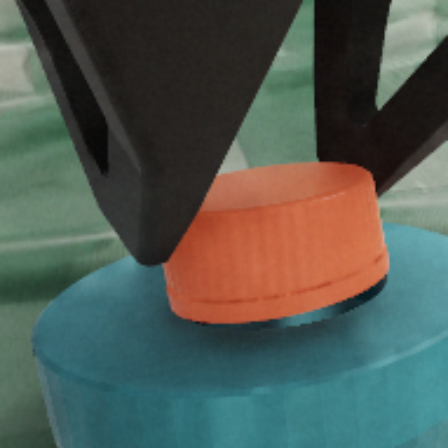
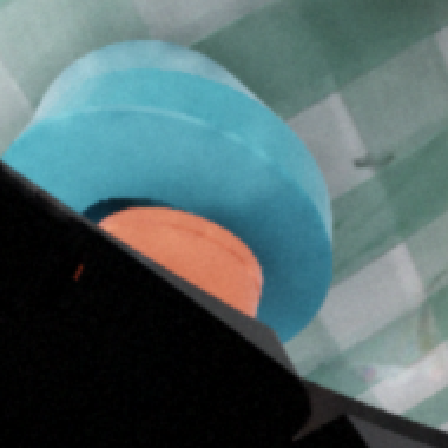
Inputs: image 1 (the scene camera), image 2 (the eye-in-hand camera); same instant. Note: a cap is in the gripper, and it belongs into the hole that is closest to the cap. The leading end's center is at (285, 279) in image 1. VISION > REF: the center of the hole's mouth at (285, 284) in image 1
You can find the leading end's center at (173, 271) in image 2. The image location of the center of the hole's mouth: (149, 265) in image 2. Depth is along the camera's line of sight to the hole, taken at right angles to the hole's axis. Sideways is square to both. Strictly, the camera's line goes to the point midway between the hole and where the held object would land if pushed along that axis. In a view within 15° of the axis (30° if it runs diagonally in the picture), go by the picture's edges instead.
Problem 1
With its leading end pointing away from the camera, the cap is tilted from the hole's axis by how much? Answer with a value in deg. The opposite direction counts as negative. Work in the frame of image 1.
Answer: -4
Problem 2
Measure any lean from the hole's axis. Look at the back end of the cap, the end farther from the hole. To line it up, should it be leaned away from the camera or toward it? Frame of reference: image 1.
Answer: Toward it
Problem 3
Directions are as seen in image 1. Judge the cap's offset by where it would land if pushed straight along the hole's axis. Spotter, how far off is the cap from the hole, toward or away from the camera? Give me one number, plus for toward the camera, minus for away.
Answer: +6.4 mm
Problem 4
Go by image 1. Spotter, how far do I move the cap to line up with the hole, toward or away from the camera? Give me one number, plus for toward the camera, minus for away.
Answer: -6.4 mm
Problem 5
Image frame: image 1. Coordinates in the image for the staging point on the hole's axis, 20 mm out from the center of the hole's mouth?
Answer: (273, 173)
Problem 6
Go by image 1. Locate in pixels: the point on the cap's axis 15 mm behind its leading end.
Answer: (268, 192)
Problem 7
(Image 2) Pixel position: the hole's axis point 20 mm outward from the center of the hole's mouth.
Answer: (120, 345)
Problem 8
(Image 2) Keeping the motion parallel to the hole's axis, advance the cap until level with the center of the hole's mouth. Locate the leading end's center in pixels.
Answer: (177, 258)
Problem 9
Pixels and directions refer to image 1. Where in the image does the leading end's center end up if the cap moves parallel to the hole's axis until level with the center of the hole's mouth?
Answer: (287, 299)
